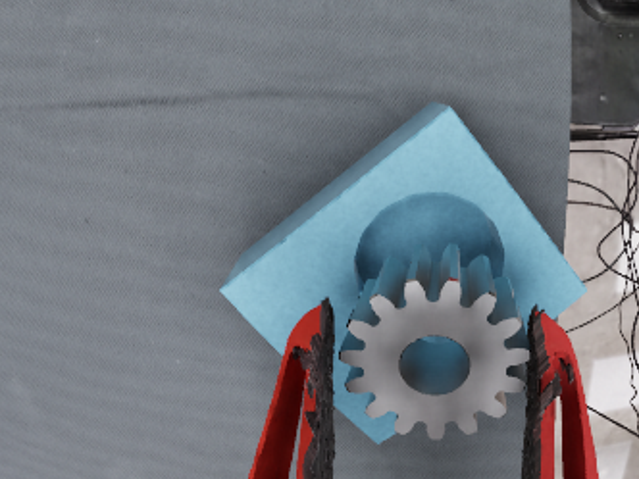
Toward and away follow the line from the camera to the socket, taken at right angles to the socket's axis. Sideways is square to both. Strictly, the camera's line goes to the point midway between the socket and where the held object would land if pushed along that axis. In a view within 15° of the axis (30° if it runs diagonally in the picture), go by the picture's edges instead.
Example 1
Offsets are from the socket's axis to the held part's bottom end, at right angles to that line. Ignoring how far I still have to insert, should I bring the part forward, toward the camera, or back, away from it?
I should bring it forward.
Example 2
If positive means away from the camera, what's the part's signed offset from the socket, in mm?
+7.7 mm
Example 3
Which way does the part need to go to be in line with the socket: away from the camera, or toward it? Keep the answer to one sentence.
It needs to go toward the camera.
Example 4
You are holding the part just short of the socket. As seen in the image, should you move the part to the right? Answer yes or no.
Yes
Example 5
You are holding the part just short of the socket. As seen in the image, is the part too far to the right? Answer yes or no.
No
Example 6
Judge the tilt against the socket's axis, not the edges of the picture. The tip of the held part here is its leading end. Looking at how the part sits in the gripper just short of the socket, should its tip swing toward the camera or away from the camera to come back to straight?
Its tip should swing 4.4° toward the camera.
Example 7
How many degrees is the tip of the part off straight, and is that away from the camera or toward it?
4.4°, away from the camera
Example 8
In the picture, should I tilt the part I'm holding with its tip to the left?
Yes
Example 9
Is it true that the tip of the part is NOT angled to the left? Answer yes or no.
yes
